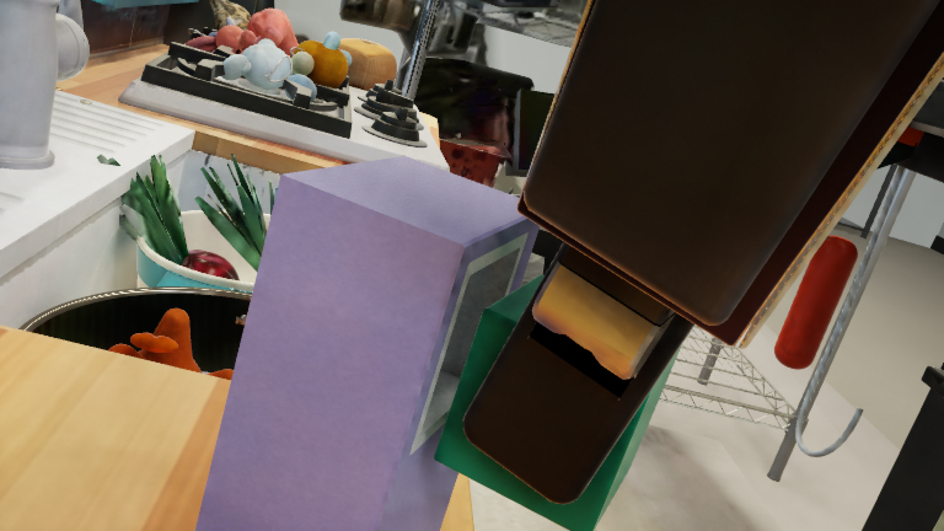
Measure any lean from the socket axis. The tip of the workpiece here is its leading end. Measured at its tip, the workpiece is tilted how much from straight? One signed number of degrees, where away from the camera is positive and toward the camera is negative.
+2°
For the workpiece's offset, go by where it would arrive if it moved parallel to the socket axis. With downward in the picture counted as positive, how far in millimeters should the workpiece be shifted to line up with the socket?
-3.1 mm
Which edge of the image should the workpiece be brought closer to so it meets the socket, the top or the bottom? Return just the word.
top
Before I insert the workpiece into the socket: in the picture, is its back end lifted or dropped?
Dropped
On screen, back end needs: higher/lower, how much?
Higher, 3°
